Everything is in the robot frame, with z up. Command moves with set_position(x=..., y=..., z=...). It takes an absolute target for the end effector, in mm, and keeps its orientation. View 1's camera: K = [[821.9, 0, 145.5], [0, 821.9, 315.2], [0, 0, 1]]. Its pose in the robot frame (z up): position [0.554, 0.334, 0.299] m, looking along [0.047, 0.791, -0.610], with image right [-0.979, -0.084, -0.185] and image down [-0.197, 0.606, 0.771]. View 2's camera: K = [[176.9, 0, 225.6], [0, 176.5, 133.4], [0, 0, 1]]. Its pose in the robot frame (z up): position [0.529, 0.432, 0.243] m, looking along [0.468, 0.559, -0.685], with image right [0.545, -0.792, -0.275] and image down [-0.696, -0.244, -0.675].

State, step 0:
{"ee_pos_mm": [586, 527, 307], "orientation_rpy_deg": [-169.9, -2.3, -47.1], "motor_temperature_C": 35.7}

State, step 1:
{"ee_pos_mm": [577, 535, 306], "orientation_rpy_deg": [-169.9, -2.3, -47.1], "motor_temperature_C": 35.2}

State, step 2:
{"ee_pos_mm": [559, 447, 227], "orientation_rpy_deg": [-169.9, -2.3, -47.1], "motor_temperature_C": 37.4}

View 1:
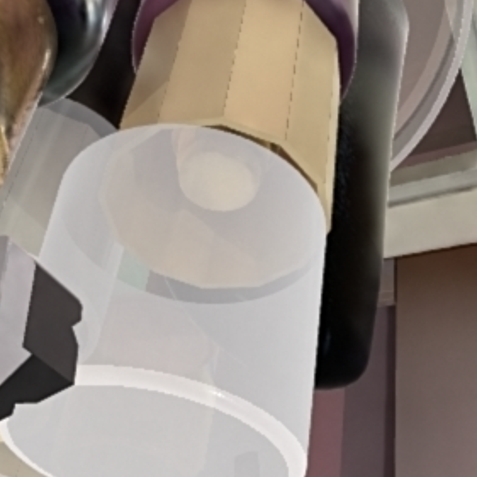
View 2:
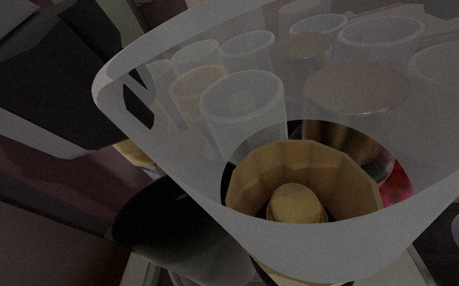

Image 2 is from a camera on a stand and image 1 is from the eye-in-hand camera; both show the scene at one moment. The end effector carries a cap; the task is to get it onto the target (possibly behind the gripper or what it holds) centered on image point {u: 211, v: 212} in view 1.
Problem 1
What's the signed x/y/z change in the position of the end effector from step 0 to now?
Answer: [-27, -80, -80]

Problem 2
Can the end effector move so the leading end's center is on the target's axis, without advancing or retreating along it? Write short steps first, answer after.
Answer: Now at [559, 447, 227]
Move by [-4, 0, 0]
x: 559 - 4 = 555
y: 447 + 0 = 447
z: 227 + 0 = 227
Answer: set_position(x=555, y=447, z=227)
